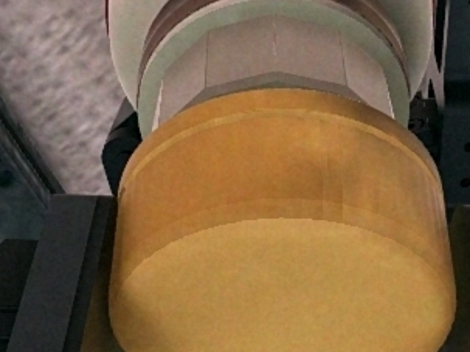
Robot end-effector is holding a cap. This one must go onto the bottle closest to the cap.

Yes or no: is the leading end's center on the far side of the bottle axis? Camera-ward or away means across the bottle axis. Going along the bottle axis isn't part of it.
no
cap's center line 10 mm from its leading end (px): (281, 273)
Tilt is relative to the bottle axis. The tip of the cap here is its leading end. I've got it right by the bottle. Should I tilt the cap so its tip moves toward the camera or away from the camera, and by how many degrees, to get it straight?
Tip away from the camera, 7°
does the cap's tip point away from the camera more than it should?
no
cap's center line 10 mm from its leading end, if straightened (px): (282, 267)
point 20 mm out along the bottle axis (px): (280, 290)
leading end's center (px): (280, 209)
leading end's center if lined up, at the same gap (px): (277, 219)
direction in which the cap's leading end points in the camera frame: [-0.01, -0.76, 0.65]
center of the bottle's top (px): (276, 180)
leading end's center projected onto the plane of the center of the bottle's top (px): (278, 170)
